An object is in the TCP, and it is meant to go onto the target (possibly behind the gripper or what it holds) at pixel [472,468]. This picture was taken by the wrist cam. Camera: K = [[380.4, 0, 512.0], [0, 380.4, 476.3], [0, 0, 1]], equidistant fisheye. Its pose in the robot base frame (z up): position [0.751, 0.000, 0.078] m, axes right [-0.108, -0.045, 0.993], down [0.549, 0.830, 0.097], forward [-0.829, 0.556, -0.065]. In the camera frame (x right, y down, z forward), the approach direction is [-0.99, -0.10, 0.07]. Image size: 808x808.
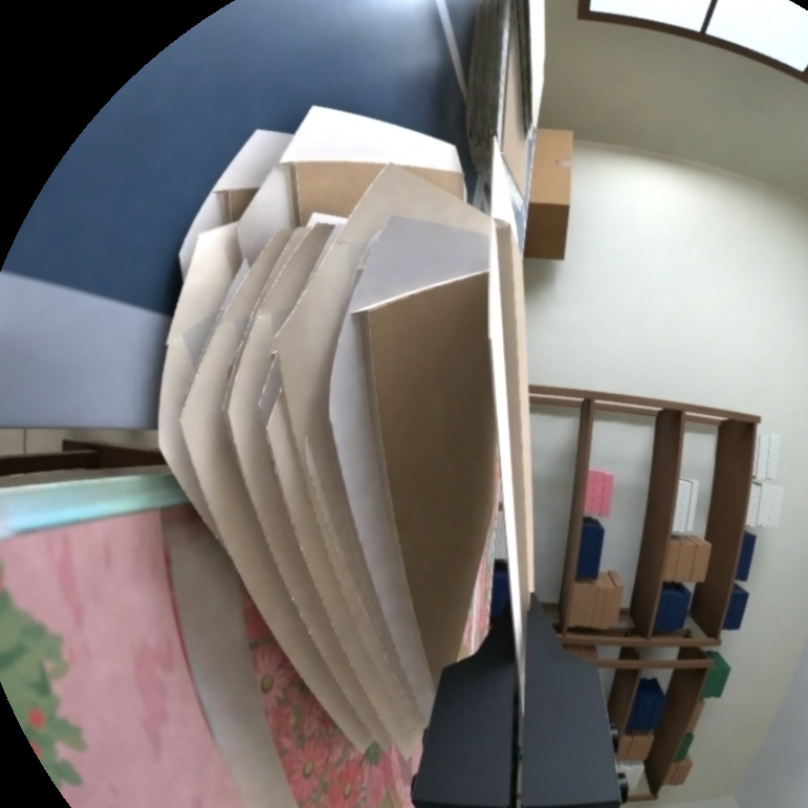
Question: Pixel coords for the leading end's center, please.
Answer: (523, 468)
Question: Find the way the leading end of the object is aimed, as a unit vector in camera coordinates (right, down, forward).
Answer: [-1.00, 0.03, 0.06]
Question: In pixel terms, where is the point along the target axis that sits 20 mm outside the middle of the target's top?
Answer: (513, 472)
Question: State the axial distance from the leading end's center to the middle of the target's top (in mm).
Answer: 25.0 mm
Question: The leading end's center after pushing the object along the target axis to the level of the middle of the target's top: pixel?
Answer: (466, 463)
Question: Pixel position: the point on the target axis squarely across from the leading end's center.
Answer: (524, 473)
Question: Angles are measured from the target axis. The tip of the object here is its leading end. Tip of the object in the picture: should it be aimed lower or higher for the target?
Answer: higher
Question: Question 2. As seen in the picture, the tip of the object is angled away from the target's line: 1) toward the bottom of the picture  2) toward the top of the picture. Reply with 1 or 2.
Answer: 1
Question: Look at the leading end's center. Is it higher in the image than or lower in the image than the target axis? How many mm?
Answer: higher, 2.0 mm
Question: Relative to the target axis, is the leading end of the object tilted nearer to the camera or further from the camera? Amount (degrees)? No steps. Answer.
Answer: nearer, 0.6°
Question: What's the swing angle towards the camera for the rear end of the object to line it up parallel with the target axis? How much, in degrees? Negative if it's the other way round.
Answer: +0.6
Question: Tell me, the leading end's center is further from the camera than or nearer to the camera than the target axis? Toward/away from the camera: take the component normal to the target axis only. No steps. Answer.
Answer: nearer
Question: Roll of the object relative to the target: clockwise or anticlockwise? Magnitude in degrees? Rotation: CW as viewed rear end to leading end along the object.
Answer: clockwise, 2.3°
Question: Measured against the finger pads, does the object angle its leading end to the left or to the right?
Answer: left
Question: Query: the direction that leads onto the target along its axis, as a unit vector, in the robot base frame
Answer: [0.00, 0.00, -1.00]
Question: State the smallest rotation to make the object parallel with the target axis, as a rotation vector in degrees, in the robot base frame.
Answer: [-6, 4, 0]
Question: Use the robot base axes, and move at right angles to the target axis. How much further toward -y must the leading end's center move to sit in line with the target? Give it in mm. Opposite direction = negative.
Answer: -10.4
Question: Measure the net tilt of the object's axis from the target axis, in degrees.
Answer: 7.3°
